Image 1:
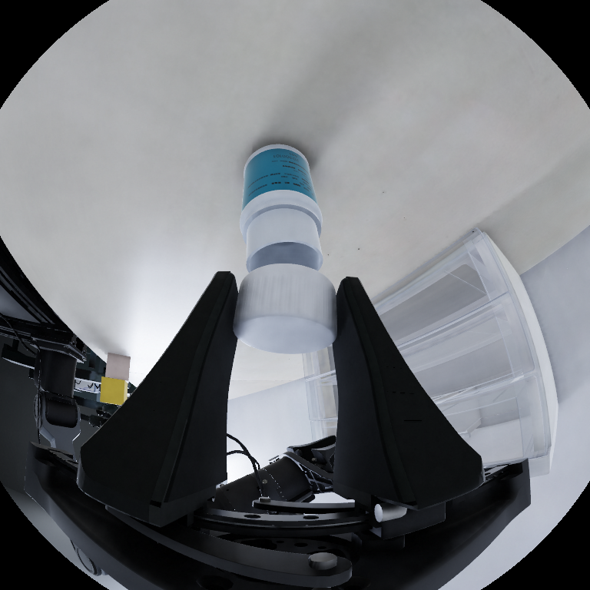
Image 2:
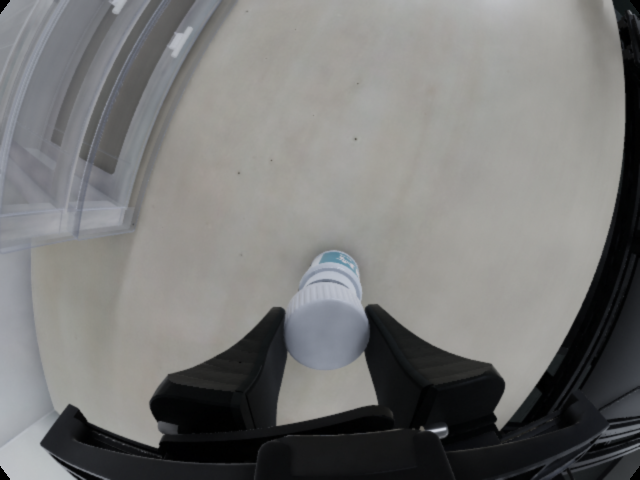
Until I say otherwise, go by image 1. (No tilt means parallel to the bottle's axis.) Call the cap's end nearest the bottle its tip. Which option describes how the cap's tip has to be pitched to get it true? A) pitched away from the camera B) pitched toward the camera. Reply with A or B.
B
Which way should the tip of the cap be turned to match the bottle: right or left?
Left
